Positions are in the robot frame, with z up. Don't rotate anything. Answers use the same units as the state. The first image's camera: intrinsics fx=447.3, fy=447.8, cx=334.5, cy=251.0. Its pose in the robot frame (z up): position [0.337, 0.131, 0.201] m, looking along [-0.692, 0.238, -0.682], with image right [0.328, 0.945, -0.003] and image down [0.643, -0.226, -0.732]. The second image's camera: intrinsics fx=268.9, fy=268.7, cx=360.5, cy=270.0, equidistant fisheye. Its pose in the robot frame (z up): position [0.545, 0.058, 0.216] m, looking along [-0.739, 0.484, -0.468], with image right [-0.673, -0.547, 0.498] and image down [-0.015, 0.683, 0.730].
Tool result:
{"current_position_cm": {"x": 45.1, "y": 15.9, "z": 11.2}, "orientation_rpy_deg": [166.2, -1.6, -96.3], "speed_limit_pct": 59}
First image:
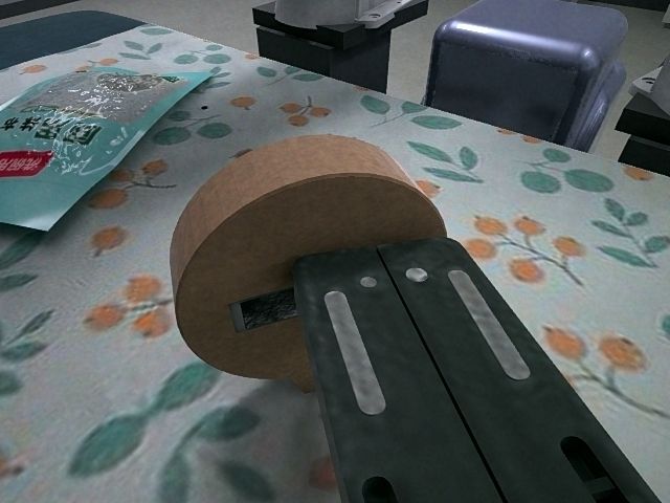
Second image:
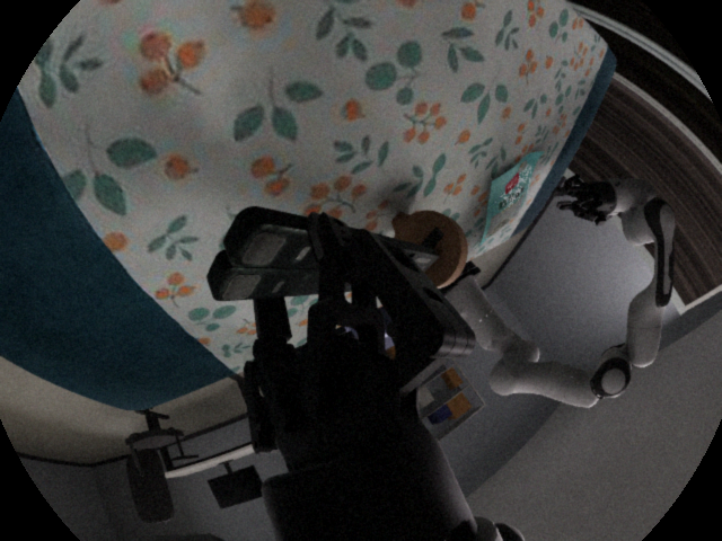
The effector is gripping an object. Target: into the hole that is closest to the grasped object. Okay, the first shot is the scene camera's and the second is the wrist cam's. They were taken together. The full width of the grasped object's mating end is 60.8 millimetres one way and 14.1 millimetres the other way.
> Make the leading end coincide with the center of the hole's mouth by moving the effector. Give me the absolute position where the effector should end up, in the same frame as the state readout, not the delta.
{"x": 44.6, "y": 14.1, "z": 9.5}
